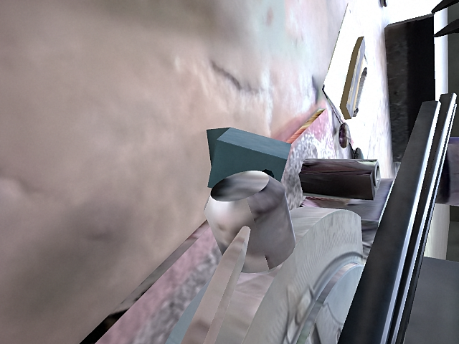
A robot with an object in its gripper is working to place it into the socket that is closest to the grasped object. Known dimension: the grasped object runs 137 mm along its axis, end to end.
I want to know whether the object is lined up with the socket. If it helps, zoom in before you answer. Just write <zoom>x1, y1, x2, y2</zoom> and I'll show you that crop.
<zoom>160, 130, 340, 310</zoom>
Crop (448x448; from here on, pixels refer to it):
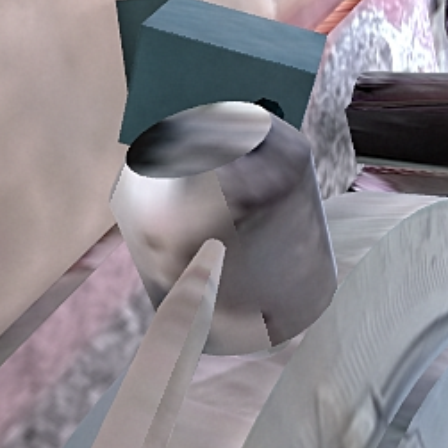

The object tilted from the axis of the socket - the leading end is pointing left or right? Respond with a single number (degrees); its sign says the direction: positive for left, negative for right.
-0.8

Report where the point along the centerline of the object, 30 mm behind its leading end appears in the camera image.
[163, 368]

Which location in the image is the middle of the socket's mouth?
[265, 115]

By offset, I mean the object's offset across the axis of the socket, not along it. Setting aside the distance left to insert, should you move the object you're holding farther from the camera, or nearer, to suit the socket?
Farther

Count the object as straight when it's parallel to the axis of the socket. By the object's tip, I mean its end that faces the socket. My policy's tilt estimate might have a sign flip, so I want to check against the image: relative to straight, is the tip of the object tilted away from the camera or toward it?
The tip is tilted toward the camera.

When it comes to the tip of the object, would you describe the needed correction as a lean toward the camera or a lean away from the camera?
Away

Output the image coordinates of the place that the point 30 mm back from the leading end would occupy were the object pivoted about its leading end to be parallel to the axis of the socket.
[170, 358]

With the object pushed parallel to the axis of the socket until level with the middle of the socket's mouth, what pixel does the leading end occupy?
[270, 107]

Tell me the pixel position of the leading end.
[214, 247]
